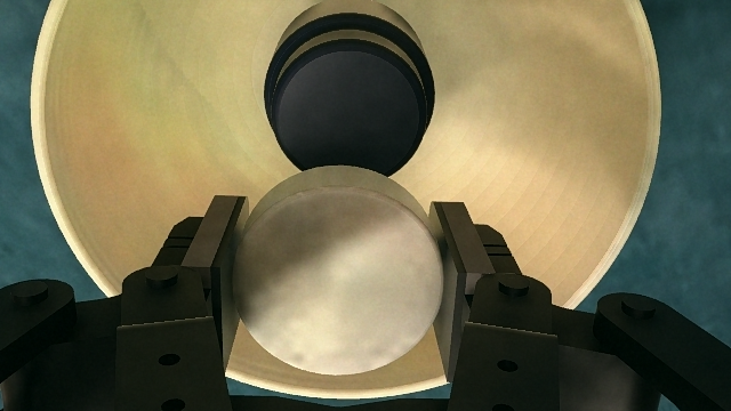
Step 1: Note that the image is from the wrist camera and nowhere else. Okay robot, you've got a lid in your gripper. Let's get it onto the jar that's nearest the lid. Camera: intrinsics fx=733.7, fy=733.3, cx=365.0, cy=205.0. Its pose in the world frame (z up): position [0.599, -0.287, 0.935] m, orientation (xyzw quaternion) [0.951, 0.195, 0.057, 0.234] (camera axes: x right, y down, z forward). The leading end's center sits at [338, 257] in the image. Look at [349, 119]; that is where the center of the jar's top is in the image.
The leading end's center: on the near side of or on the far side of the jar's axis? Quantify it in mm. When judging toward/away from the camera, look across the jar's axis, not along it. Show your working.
Leading end at [338, 257], jar at [349, 119]
Gap along the axis ≈ 23.4 mm
Pushed straight on, it lands at [340, 204]
Its miss has a component of 84.9 px to the far side
Scale that way ≈ 4.06 px/mm
Offset = 84.9 / 4.06 = 20.9 mm
Answer: Far side, 20.9 mm

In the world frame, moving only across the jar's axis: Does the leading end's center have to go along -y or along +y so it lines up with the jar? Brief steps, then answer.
Move right ≈ 1.7 mm, along [0.93, 0.37, 0.00]
Move to the far side ≈ -20.9 mm, along [0.37, -0.93, 0.00]
y: 1.7 × 0.37 + -20.9 × -0.93 = 20.1 mm
Answer: +y

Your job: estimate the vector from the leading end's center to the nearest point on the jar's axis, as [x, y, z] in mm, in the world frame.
[-6.2, 20.1, 0.0]

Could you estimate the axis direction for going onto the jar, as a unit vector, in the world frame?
[0.00, 0.00, -1.00]

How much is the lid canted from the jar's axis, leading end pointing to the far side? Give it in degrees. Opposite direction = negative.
6

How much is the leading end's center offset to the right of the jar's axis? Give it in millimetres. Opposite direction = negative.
-1.7

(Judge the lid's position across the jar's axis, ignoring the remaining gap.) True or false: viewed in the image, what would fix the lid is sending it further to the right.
True
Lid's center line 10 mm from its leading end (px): [338, 280]
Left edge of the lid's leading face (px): [239, 256]
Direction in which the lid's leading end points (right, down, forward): [-0.03, -0.37, 0.93]
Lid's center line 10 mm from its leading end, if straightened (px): [338, 285]
